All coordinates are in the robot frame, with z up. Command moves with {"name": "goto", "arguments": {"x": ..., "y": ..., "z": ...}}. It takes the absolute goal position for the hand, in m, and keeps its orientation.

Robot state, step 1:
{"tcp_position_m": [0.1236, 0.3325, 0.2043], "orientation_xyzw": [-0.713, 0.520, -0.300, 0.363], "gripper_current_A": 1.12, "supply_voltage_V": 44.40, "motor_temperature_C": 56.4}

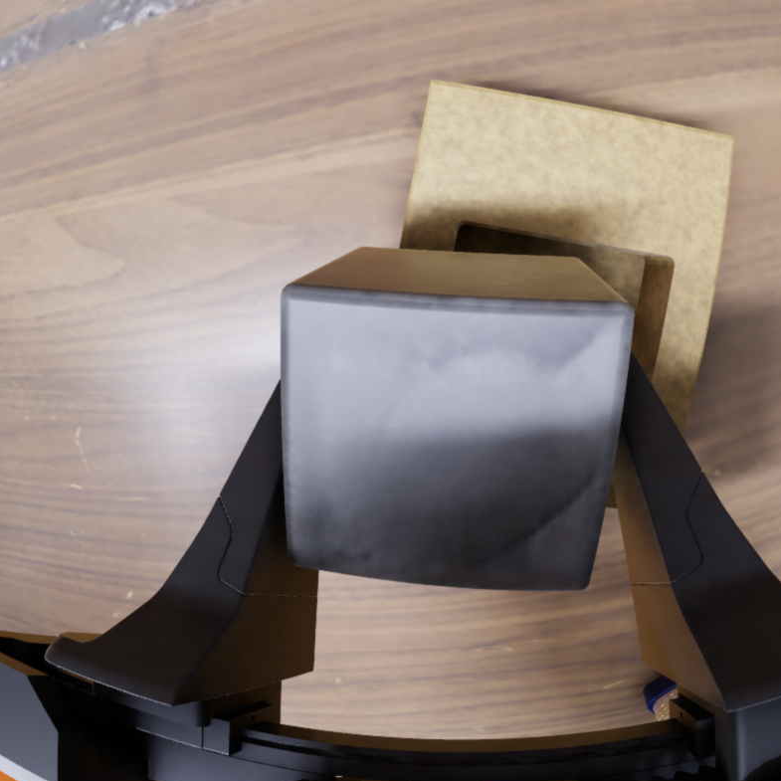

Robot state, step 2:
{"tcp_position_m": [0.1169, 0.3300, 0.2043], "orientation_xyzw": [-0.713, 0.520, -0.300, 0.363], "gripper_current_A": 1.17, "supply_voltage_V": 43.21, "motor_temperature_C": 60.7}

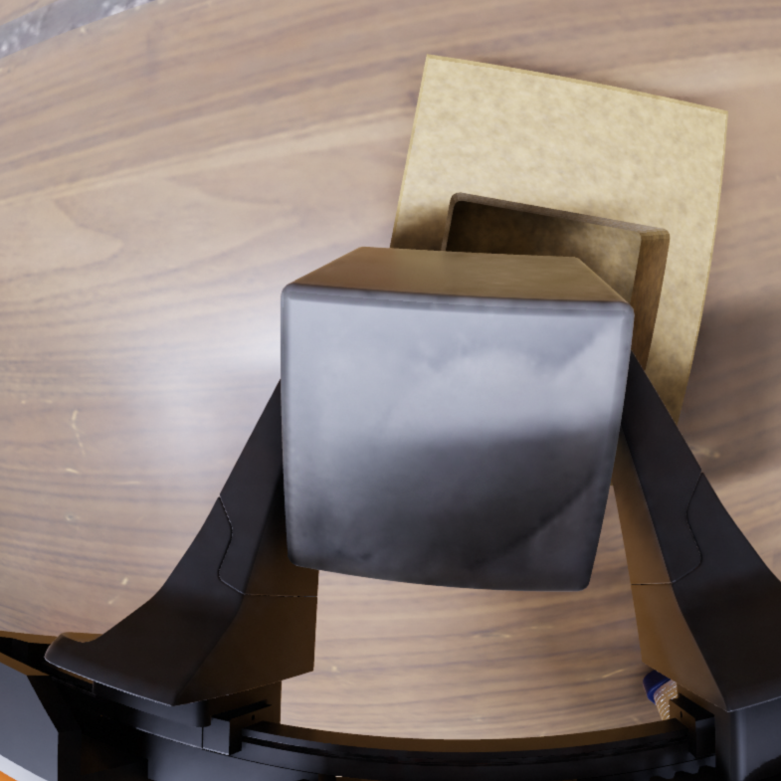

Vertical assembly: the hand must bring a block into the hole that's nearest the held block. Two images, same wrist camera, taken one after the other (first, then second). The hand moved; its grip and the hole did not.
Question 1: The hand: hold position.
{"name": "goto", "arguments": {"x": 0.1169, "y": 0.3300, "z": 0.2043}}
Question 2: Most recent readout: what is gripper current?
1.17 A
